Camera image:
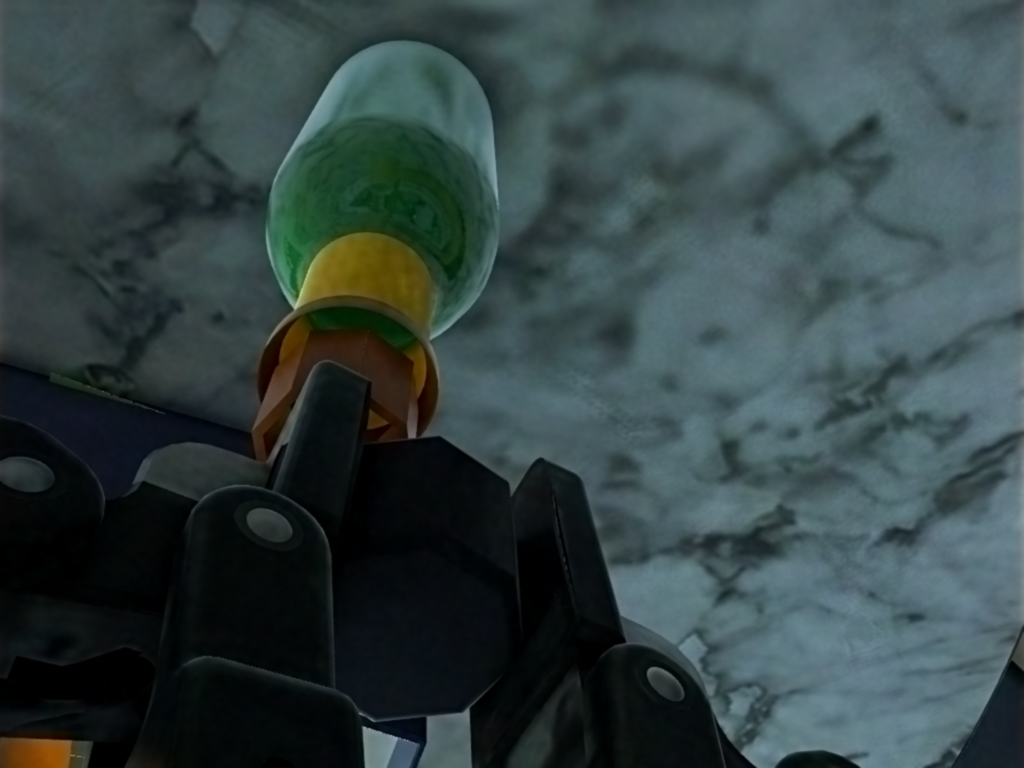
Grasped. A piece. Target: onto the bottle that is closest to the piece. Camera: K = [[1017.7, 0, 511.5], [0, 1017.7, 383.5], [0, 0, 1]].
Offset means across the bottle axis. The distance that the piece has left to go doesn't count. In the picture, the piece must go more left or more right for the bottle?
More left
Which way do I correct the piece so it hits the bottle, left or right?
left
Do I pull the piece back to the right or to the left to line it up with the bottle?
left
